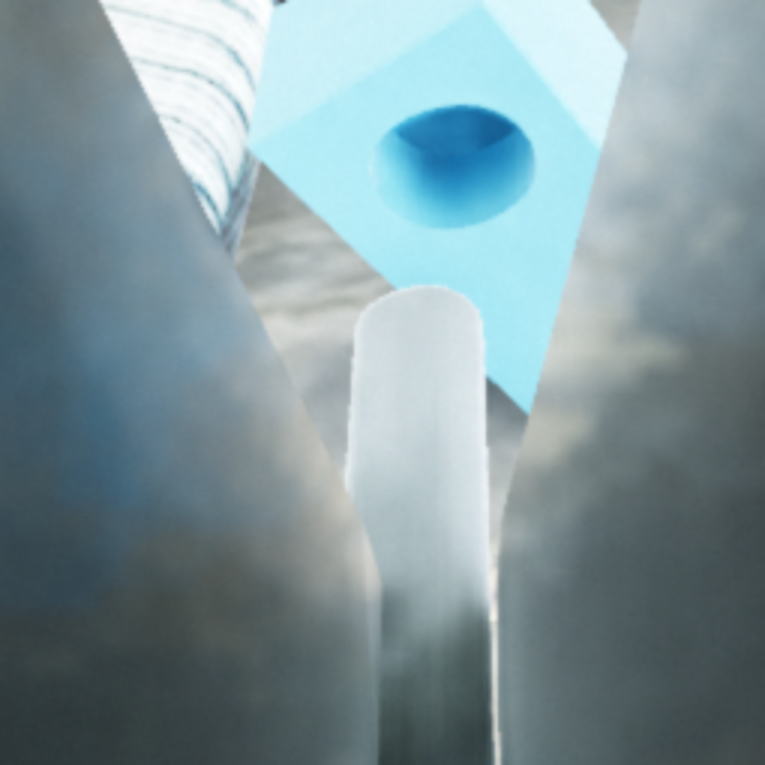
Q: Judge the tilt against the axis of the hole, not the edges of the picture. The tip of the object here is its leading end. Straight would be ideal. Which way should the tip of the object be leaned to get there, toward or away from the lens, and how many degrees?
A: Away from the lens, 2.8°
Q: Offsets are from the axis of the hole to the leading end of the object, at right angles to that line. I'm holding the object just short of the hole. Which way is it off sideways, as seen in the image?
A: Left.
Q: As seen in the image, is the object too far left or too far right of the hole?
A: Too far left
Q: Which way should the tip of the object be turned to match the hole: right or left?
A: Right
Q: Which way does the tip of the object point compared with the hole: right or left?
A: Left
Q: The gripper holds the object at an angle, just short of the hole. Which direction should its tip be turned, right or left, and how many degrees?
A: Right, 2.0 degrees
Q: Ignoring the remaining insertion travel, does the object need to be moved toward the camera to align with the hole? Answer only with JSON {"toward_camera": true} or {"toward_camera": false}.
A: {"toward_camera": true}
